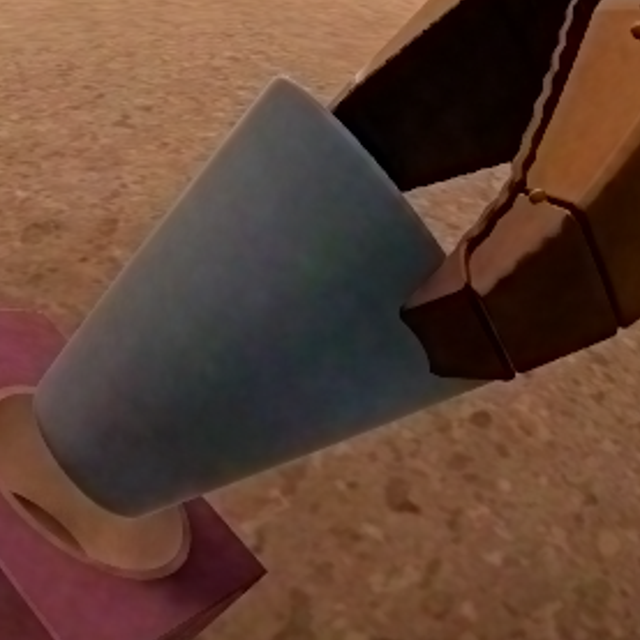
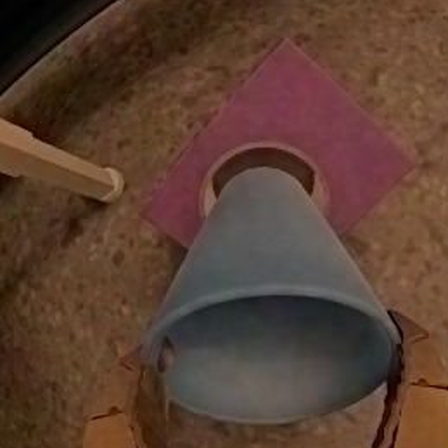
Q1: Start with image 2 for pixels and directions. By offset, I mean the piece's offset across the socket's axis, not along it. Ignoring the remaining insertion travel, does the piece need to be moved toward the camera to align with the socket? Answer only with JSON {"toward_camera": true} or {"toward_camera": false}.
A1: {"toward_camera": false}
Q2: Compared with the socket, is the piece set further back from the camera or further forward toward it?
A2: Further forward
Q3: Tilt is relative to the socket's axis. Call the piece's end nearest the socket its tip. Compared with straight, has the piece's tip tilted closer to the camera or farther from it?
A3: Closer to the camera.
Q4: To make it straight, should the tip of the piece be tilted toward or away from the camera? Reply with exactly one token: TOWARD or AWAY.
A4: AWAY
